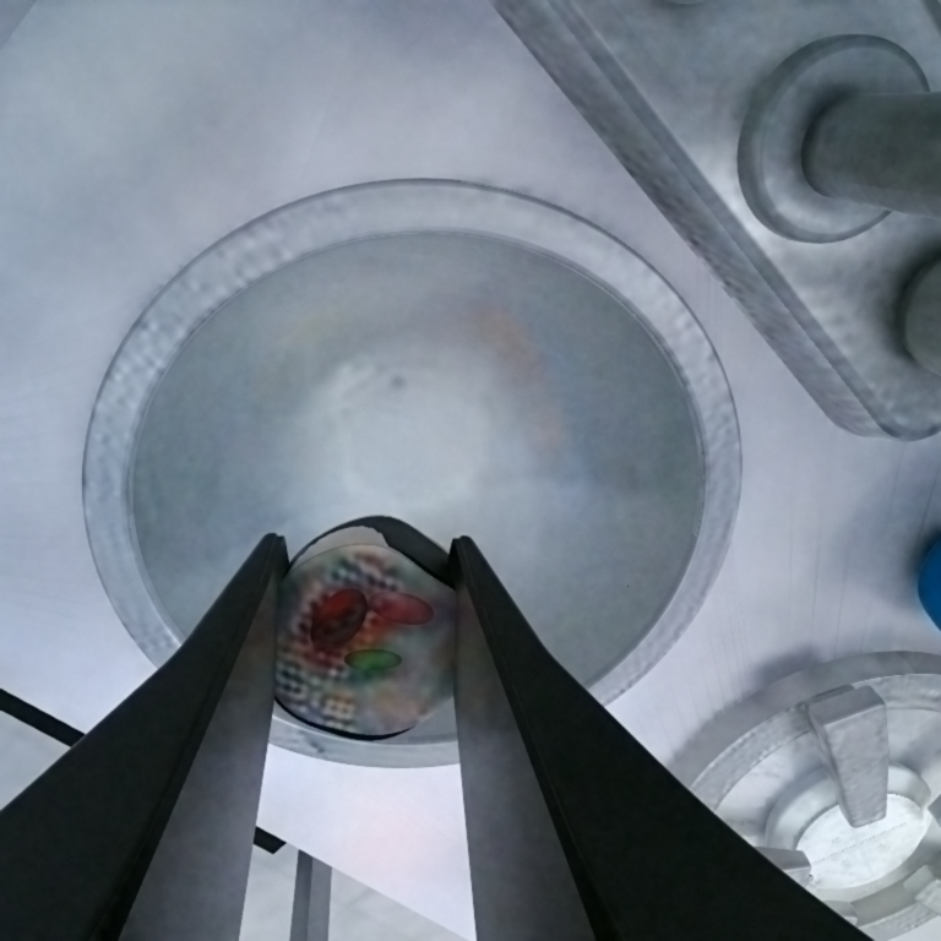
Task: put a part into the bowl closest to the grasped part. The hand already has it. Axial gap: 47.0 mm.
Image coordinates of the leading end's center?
(376, 596)
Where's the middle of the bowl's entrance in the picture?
(429, 528)
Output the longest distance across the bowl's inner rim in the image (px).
579 px
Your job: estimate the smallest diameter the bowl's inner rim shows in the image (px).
509 px
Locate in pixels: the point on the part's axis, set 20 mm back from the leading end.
(377, 655)
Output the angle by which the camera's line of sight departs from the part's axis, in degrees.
28 degrees
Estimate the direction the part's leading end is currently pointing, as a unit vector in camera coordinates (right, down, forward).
[-0.13, -0.31, 0.94]
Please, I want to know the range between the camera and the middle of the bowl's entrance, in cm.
18.8 cm
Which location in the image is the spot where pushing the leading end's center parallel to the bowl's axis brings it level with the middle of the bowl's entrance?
(375, 483)
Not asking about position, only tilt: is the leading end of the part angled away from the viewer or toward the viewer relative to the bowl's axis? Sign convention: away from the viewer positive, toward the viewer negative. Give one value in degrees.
7
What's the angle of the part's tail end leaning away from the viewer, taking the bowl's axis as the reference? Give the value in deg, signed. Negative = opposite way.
-7
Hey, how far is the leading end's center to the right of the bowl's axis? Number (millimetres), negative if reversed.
-12.1
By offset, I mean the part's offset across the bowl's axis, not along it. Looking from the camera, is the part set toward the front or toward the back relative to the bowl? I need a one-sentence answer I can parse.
It is set toward the front.
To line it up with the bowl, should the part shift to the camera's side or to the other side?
the other side
